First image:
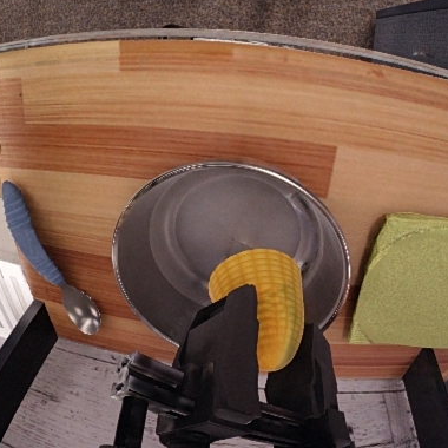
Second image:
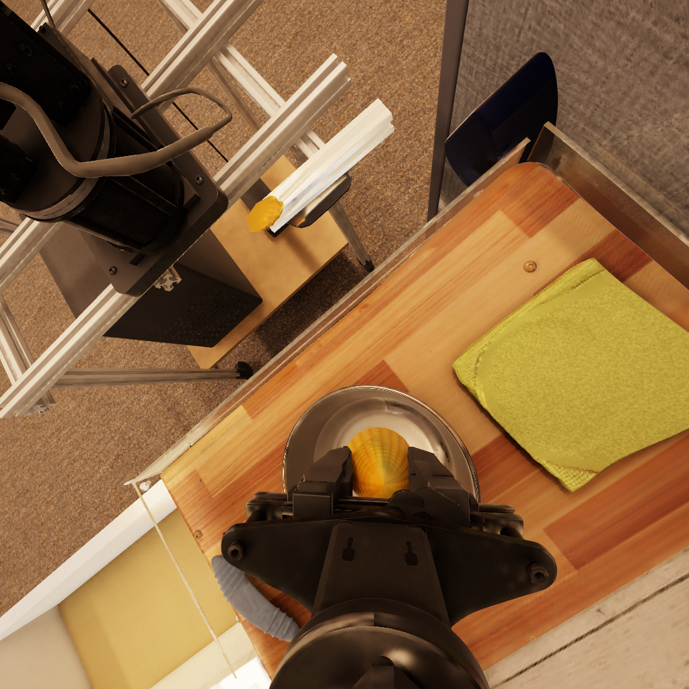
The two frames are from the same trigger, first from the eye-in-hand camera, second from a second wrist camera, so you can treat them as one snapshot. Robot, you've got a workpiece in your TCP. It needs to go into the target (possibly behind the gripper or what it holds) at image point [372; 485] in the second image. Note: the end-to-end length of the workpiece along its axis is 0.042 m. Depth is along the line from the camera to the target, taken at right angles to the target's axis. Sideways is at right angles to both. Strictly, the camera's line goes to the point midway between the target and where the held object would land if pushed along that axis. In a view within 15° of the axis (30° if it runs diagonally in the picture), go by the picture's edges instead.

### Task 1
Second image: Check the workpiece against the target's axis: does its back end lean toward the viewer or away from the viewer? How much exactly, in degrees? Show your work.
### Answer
Leading end at (378,464)
30 mm back along its center line: (381,477)
If it were straight, that would be at (369,482)
The difference has a component of 10.1 px toward the viewer
At about 2.08 px/mm, that's 10.1 / 2.08 = 4.9 mm
Its back end leans asin(4.9 / 30) = 9° that way, so its leading end points away from the viewer
Answer: toward, 9 degrees
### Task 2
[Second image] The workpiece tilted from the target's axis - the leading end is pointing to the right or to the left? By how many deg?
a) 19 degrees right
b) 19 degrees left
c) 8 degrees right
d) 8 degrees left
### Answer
d
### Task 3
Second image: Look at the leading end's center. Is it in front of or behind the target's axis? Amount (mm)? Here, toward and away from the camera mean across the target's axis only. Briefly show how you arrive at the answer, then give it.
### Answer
The second image: leading end at (378,464), target at (372,485)
The first image: leading end at (255,285), target at (227,286)
Let g be the gap along the axis, d the offset away from the second image's camera, and s the offset to the right in the second image
s ≈ -2.4 mm
In the second image it looks -11.5 mm out along the axis: 0.37 g + 0.93 d + 0.01 s = -11.5
In the first image it looks -2.6 mm out along the axis: 0.66 g + 0.37 d + 0.66 s = -2.6
Solving: g = 6.9 mm, d = -15.1 mm
Answer: in front, 15.1 mm
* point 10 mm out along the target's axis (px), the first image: (224,301)
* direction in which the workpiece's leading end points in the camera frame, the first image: [-0.13, -0.53, 0.84]
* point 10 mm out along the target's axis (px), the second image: (369,491)
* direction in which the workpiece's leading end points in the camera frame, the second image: [0.06, 0.16, 0.99]
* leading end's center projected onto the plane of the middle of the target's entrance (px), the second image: (380,460)
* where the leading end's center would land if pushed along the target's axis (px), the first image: (256,275)
